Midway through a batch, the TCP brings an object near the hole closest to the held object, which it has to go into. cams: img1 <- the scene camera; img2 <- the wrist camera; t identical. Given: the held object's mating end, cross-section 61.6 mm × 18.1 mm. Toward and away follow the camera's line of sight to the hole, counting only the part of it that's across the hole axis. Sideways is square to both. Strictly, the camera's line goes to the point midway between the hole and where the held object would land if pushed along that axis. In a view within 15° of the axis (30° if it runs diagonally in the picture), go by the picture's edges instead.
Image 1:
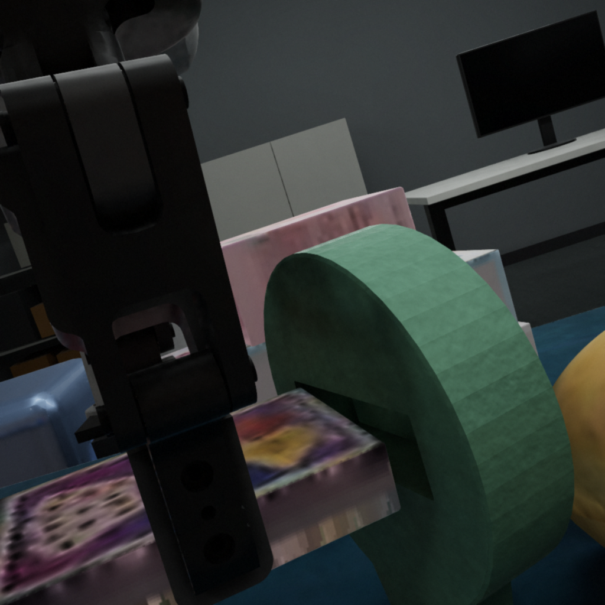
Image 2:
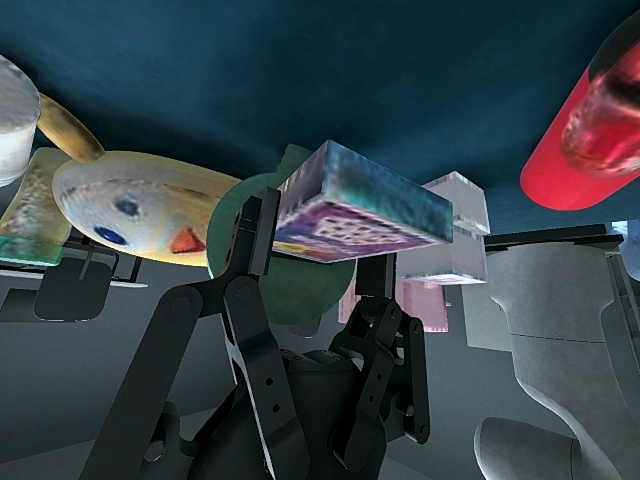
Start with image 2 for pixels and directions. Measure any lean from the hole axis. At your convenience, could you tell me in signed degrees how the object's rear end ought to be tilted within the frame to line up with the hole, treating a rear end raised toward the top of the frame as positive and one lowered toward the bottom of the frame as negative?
+2.8°

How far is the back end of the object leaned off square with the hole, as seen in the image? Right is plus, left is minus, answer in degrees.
5.6°

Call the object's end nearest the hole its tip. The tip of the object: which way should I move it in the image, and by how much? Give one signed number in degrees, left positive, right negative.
-5.6°

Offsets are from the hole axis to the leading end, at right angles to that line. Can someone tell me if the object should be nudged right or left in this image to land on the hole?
It should be nudged right.

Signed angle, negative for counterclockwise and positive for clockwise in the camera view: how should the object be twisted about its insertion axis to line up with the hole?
-2.6°
